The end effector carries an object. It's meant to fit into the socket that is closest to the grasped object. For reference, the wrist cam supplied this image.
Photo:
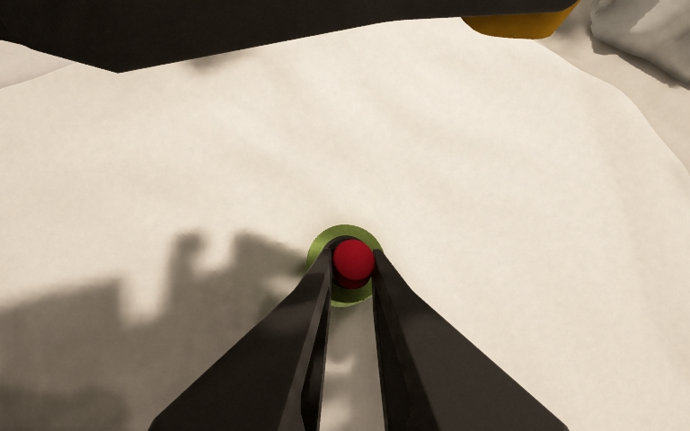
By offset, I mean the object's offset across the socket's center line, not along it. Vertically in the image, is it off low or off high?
Low
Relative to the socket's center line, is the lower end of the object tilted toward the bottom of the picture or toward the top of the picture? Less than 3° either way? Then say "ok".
up
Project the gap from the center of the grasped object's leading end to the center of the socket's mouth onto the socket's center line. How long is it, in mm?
Unclear when looking along the axis: about 0 to 9 mm. A side view would help.
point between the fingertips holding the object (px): (351, 259)
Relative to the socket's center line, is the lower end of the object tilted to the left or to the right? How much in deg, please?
2° right
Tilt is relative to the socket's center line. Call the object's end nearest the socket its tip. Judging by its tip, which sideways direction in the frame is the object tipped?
Right
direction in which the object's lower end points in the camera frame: [-0.08, 0.30, 0.95]
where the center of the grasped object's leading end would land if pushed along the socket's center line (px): (350, 269)
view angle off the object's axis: 9°
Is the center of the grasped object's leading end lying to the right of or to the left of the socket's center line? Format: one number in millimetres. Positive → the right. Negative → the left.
2
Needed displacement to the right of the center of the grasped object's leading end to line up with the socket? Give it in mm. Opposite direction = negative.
-2
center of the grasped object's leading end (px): (351, 268)
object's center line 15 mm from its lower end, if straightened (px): (357, 260)
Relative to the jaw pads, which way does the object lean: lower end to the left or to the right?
left
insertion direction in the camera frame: [-0.12, 0.37, 0.92]
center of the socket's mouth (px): (347, 261)
